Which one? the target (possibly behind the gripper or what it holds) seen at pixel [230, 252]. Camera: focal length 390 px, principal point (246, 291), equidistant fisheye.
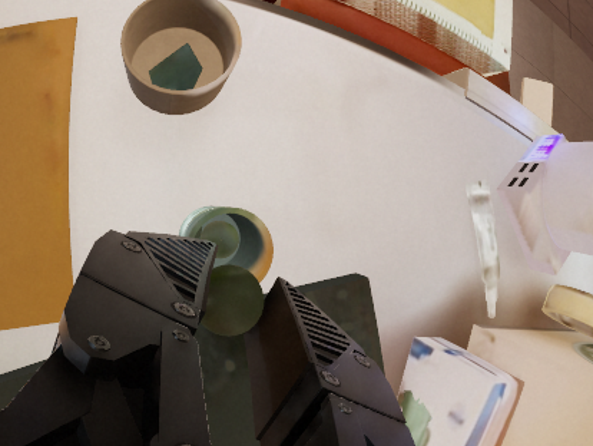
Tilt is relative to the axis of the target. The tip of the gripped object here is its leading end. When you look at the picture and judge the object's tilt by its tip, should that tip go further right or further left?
The tip should go further left.

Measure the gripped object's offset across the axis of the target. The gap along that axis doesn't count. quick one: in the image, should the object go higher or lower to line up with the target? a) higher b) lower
a

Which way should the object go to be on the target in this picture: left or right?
right
